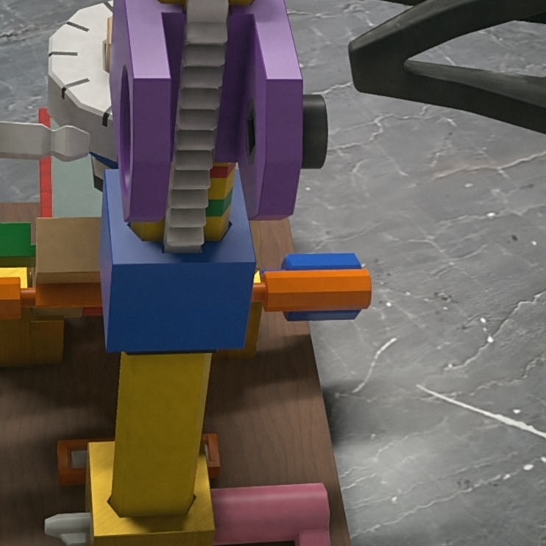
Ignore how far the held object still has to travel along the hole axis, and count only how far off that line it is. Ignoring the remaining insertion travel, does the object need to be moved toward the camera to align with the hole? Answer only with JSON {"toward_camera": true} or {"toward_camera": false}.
{"toward_camera": true}
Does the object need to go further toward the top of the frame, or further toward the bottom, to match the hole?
Further toward the top
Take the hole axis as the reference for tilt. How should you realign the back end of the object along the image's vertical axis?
Tilt it down
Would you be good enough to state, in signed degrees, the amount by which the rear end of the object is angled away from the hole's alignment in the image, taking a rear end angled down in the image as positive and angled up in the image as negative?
-4°
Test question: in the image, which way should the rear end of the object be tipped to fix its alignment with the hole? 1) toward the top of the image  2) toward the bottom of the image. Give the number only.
2
